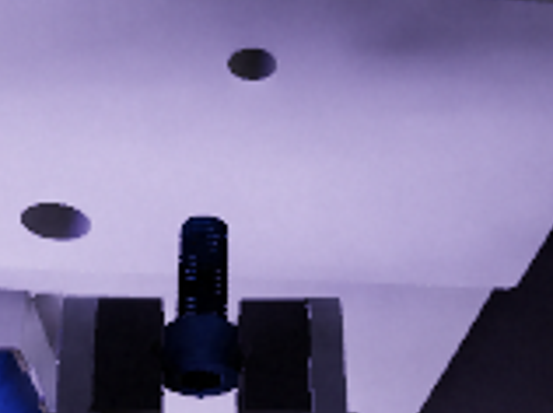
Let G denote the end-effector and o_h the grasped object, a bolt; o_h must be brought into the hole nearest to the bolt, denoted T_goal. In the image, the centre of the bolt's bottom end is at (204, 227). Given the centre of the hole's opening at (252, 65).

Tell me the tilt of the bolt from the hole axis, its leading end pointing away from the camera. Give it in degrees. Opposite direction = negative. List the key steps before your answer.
Leading end at (204, 227)
20 mm back along its center line: (201, 333)
If it were straight, that would be at (198, 338)
The difference has a component of 4.8 px nearer to the camera
At about 2.68 px/mm, that's 4.8 / 2.68 = 1.8 mm
Its tail end leans asin(1.8 / 20) = 5° that way, so its leading end points further from the camera
=> 5

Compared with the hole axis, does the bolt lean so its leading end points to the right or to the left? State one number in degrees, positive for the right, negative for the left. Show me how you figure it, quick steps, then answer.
Leading end at (204, 227)
20 mm back along its center line: (201, 333)
If it were straight, that would be at (198, 338)
The difference has a component of 3.3 px to the right
At about 6.51 px/mm, that's 3.3 / 6.51 = 0.5 mm
Its tail end leans asin(0.5 / 20) = 1° that way, so its leading end points to the left
=> -1

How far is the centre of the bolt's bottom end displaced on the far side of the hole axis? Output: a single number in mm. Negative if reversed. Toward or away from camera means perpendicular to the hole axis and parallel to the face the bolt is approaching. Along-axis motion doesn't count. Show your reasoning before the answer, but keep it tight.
Leading end at (204, 227), hole at (252, 65)
Gap along the axis ≈ 34.1 mm
Pushed straight in, it lands at (214, 70)
Its miss has a component of 7.6 px further from the camera
Scale that way ≈ 3.55 px/mm
Offset = 7.6 / 3.55 = 2.1 mm
=> 2.1

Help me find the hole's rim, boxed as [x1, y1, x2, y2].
[228, 48, 276, 80]

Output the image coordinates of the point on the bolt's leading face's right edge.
(228, 228)

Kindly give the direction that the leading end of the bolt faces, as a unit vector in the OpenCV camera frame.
[-0.01, -0.83, 0.55]

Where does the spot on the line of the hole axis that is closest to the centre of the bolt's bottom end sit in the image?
(247, 222)

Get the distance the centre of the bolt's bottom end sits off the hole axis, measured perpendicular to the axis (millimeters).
7.3
